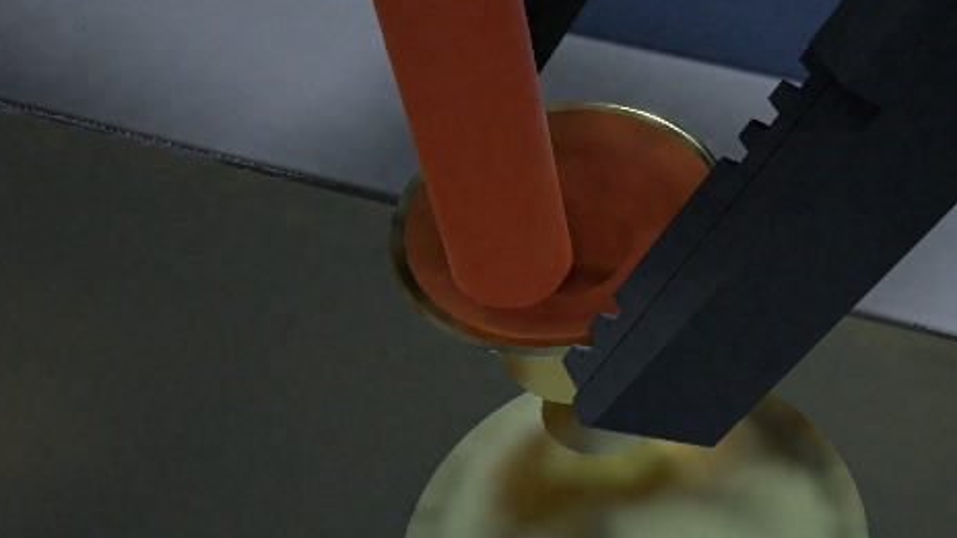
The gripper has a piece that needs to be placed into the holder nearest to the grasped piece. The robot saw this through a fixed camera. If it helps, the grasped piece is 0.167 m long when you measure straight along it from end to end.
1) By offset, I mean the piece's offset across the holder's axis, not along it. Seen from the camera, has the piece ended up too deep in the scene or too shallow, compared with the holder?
Too shallow
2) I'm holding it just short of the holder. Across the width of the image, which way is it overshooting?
To the left.
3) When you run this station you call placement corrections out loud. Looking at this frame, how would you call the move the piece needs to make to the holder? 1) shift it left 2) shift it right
2
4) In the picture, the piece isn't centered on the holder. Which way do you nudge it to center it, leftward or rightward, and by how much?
Rightward, 5.9 mm
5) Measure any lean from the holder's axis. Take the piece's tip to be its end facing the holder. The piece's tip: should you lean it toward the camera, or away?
away
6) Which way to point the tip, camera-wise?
Away from the camera.
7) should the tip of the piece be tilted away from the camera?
yes
